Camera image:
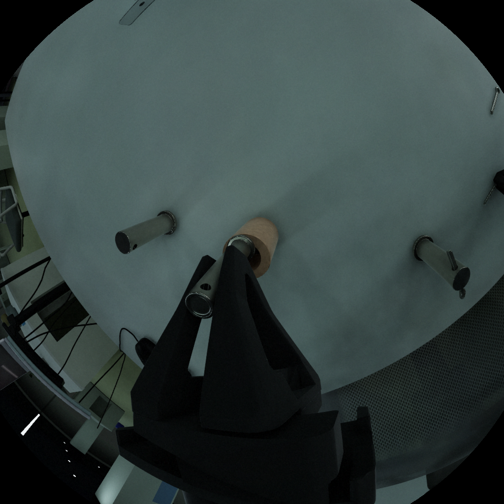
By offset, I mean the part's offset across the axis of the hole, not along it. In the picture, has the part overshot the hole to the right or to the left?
It has overshot to the left.
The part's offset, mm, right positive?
-3 mm
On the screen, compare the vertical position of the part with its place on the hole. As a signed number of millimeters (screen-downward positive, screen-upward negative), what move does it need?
+7 mm
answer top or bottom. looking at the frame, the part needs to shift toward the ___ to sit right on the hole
bottom
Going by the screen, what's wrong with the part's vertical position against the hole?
It's high
